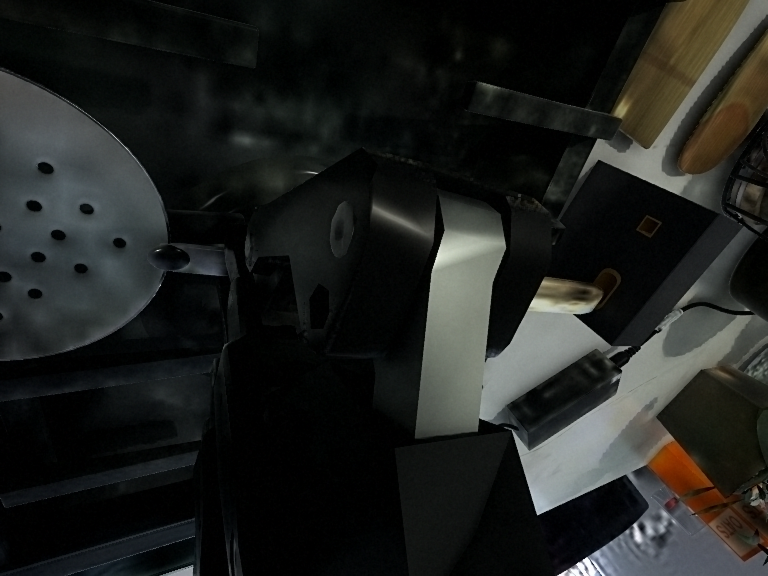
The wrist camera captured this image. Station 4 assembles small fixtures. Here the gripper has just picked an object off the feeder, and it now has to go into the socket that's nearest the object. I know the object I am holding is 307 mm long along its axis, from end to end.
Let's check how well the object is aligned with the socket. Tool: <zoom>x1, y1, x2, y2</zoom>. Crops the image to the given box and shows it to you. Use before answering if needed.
<zoom>530, 240, 640, 350</zoom>
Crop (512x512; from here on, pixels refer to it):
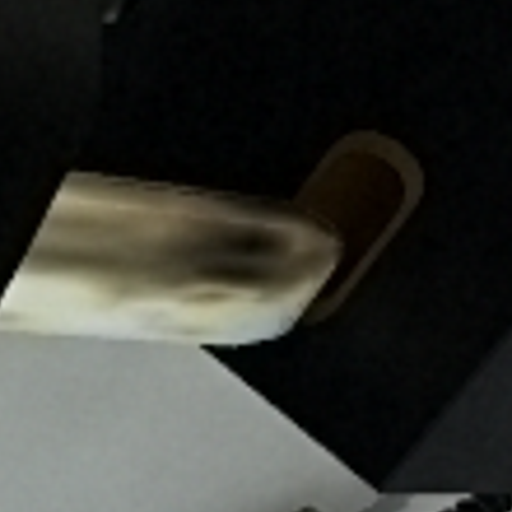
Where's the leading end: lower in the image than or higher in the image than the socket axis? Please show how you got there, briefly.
Leading end at (300, 278), socket at (333, 228)
Gap along the axis ≈ 1.0 mm
Pushed straight in, it lands at (304, 278)
Its miss has a component of 53.8 px down in the image
Scale that way ≈ 8.0 px/mm
Offset = 53.8 / 8.0 = 6.7 mm
Final answer: Lower
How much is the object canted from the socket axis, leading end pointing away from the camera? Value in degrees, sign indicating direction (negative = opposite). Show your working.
If it were straight, the object would be seen about 28° from end-on
It's seen about 32° from end-on
Its tail end leans 32 - 28 = 4° farther from the camera, so its leading end points closer to the camera
Final answer: -4
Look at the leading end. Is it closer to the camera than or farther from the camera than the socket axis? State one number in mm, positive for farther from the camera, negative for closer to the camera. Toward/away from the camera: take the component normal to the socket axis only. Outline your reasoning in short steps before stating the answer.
Leading end at (300, 278), socket at (333, 228)
Gap along the axis ≈ 1.0 mm
Pushed straight in, it lands at (304, 278)
Its miss has a component of 19.7 px farther from the camera
Scale that way ≈ 7.94 px/mm
Offset = 19.7 / 7.94 = 2.5 mm
Final answer: 2.5
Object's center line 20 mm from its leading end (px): (201, 266)
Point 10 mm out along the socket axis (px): (290, 221)
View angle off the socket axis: 28 degrees
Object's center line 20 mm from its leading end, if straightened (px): (211, 267)
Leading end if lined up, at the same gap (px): (329, 227)
